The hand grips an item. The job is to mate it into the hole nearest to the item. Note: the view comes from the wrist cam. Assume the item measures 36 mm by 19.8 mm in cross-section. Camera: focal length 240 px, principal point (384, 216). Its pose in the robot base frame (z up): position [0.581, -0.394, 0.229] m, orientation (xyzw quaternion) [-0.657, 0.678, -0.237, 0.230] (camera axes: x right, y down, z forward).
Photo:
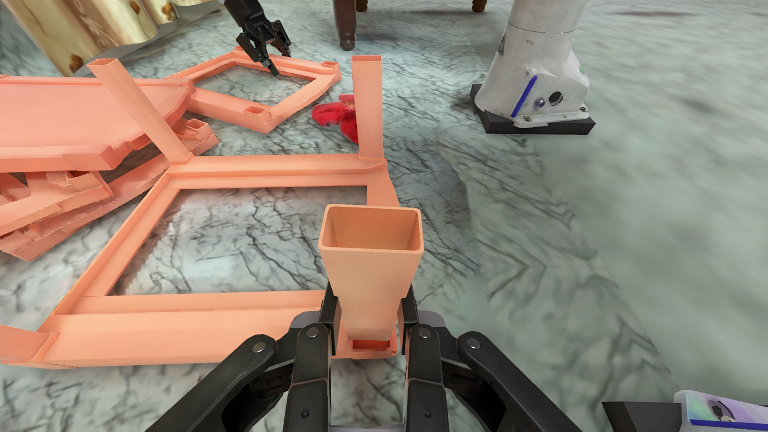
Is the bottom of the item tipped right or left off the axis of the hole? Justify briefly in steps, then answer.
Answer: Bottom at (369, 327)
50 mm back along its center line: (370, 311)
If it were straight, that would be at (366, 309)
The difference has a component of 3.9 px right
At about 1.4 px/mm, that's 3.9 / 1.4 = 2.8 mm
Its upper end leans asin(2.8 / 50) = 3° that way, so its bottom points left
Final answer: Left
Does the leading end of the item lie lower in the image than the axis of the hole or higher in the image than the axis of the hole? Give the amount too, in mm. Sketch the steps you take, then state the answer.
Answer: Bottom at (369, 327), hole at (370, 336)
Gap along the axis ≈ 10.4 mm
Pushed straight in, it lands at (370, 330)
Its miss has a component of 5.9 px toward the top of the picture
Scale that way ≈ 1.2 px/mm
Offset = 5.9 / 1.2 = 4.9 mm
Final answer: 4.9 mm higher
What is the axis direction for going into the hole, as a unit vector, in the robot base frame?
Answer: [0.00, 0.00, -1.00]
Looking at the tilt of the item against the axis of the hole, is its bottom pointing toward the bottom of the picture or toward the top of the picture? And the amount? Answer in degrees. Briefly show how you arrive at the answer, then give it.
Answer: Bottom at (369, 327)
50 mm back along its center line: (370, 311)
If it were straight, that would be at (366, 309)
The difference has a component of 1.9 px toward the bottom of the picture
At about 1.44 px/mm, that's 1.9 / 1.44 = 1.3 mm
Its upper end leans asin(1.3 / 50) = 1° that way, so its bottom points toward the top of the picture
Final answer: 1 degree up
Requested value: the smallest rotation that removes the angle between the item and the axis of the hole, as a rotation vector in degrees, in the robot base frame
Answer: [-3, 2, 0]
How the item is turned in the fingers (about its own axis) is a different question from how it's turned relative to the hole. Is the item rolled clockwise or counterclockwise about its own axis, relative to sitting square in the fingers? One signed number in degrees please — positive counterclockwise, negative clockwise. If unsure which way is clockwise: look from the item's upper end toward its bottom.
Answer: -2
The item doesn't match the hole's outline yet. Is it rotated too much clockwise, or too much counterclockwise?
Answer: It's rotated too much clockwise.
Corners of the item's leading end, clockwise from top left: (350, 315), (389, 316), (389, 340), (347, 339)
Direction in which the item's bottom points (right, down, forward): [-0.05, 0.60, 0.80]
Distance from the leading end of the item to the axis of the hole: 4.9 mm
